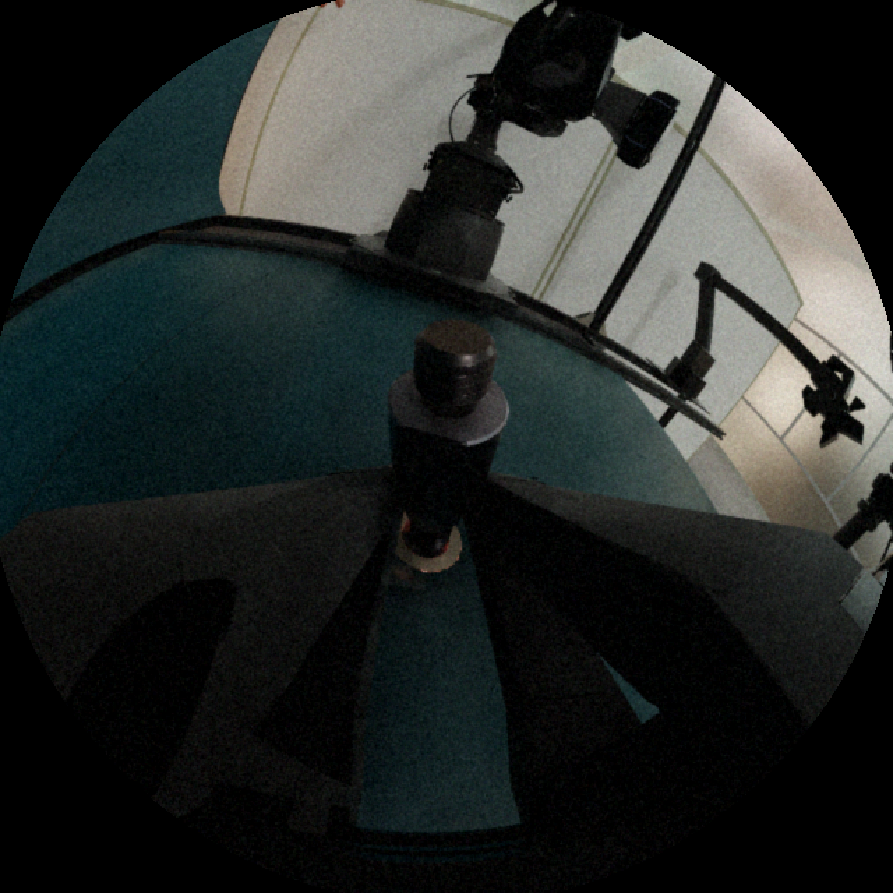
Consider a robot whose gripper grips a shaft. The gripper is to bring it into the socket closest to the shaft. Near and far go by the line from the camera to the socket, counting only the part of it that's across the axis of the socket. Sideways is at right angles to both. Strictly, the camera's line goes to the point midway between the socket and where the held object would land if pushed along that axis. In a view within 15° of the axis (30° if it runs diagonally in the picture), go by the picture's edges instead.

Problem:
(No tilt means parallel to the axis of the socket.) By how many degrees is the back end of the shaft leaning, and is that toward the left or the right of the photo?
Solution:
10°, toward the left.
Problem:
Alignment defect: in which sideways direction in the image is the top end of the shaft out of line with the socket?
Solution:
Left
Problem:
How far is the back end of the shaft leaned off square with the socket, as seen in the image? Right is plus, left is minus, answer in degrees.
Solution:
-10°
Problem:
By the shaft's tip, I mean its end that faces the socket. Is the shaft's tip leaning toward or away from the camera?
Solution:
It's leaning away from the camera.
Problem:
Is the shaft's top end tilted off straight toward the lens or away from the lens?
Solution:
Toward the lens, 15 degrees.
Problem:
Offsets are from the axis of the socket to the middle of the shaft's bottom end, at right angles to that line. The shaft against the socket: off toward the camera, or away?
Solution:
toward the camera
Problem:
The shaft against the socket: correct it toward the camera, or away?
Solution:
away
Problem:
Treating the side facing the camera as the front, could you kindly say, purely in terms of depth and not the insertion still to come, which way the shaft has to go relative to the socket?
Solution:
Toward the back
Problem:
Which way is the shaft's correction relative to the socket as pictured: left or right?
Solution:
Left
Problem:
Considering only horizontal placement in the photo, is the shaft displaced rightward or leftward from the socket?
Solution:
It's displaced rightward.
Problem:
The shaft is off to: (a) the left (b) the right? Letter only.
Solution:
b
